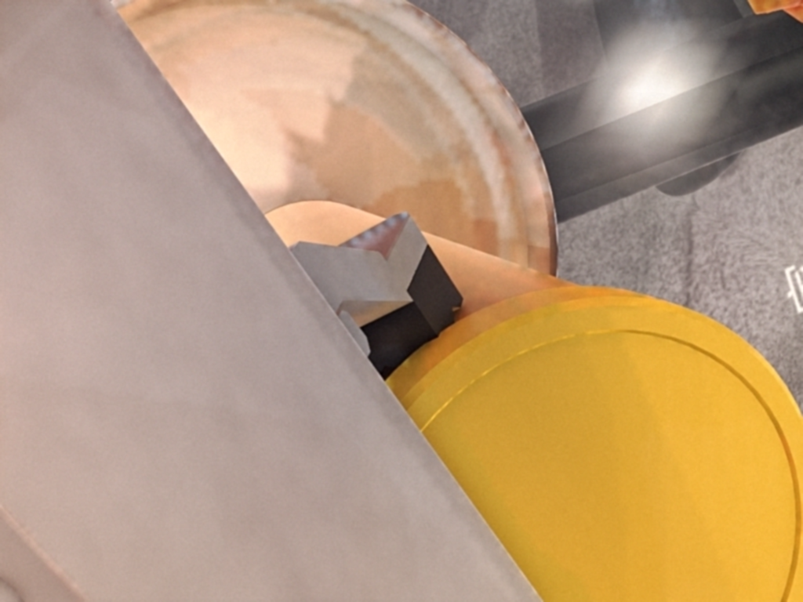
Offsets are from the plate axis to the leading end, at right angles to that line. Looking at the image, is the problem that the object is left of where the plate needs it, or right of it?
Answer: It's right of it.

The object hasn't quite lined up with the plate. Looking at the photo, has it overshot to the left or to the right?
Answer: It has overshot to the right.

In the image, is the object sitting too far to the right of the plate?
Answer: Yes

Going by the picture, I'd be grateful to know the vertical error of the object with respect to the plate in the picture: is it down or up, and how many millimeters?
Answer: Down, 10 mm

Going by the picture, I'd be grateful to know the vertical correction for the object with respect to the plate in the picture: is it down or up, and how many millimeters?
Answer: Up, 10 mm
